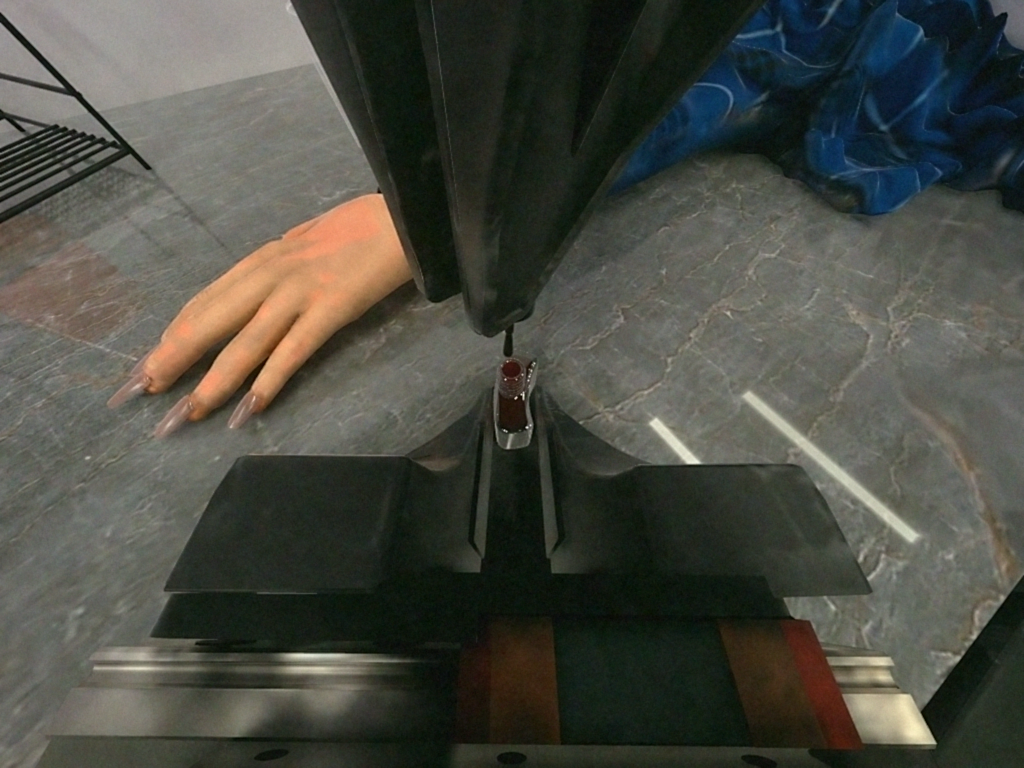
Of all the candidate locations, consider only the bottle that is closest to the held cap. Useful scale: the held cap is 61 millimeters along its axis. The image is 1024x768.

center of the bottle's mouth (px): (511, 369)
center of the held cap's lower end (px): (507, 354)
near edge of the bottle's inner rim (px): (511, 377)
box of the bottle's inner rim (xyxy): [502, 361, 520, 377]
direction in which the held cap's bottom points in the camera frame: [-0.04, 0.52, 0.85]
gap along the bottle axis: 9 mm
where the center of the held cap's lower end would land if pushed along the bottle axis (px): (508, 366)

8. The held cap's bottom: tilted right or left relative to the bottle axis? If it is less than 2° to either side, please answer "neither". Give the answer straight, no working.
left

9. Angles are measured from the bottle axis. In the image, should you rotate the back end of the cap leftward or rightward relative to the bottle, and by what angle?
Leftward, 4°

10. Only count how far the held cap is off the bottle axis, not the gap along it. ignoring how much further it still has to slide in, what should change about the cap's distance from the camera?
make it closer

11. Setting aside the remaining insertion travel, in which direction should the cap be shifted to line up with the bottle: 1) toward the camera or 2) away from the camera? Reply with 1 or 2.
1
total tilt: 5°
